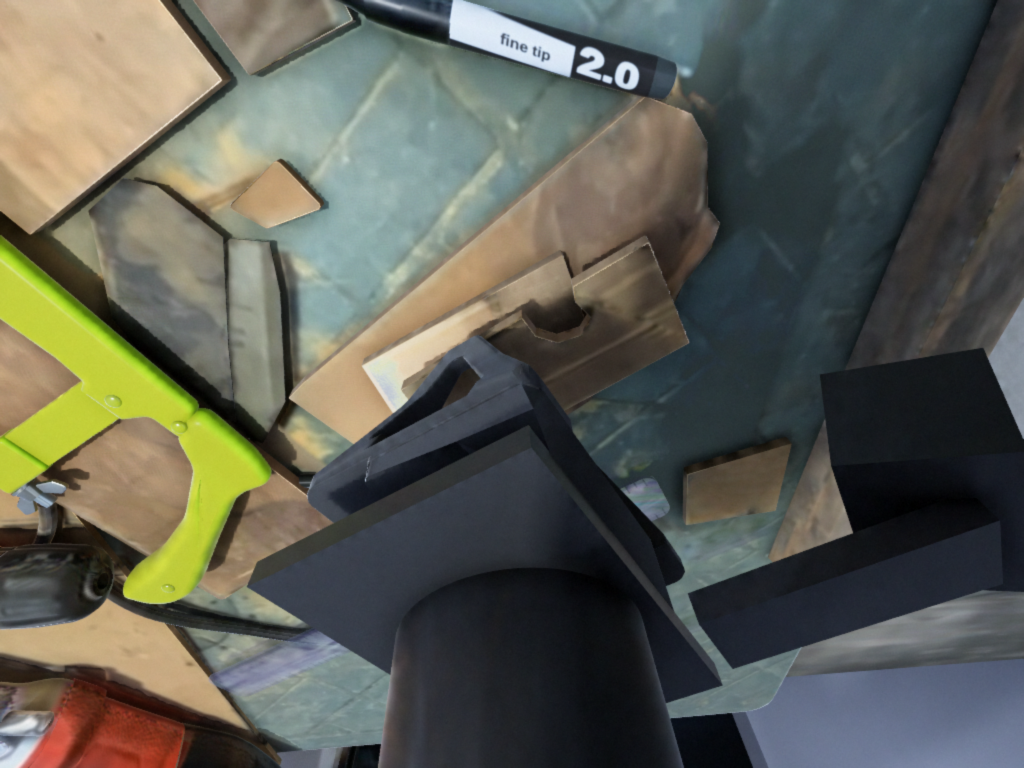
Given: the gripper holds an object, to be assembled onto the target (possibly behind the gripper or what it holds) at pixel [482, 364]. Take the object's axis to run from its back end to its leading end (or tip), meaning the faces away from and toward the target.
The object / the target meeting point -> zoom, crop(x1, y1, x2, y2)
crop(280, 0, 900, 620)
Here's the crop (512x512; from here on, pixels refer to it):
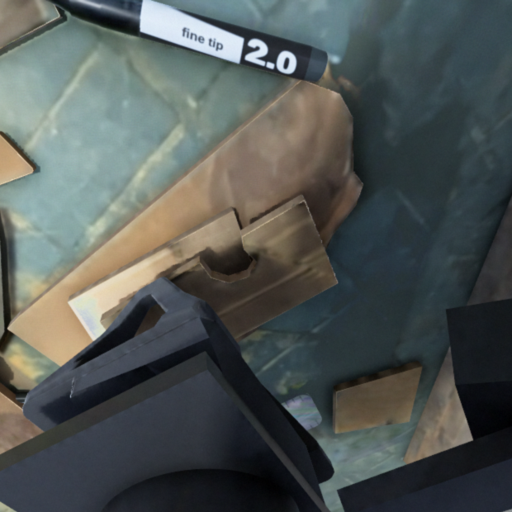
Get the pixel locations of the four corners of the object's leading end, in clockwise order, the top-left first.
[94, 317], [300, 193], [338, 274], [150, 376]
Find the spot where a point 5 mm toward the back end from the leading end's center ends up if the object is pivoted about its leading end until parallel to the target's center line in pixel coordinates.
[217, 301]
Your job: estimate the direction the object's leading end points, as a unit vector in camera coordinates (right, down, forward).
[-0.09, -0.55, 0.83]
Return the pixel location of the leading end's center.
[215, 296]
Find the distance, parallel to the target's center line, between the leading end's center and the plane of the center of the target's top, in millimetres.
17.2 mm
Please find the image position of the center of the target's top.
[167, 301]
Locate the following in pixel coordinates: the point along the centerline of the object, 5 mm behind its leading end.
[217, 301]
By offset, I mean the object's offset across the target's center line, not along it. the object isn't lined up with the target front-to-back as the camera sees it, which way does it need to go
back, away from the camera
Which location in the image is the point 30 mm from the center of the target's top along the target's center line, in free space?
[168, 334]
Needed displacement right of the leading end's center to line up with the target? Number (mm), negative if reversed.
-24.2
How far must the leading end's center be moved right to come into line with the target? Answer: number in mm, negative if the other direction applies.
-24.2
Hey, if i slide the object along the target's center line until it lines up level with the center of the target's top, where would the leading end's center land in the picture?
[212, 279]
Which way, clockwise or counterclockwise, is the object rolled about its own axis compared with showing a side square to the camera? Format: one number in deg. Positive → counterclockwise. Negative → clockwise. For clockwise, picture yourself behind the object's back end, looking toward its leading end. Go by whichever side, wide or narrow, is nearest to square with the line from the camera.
+17
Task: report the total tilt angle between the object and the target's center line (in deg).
1°
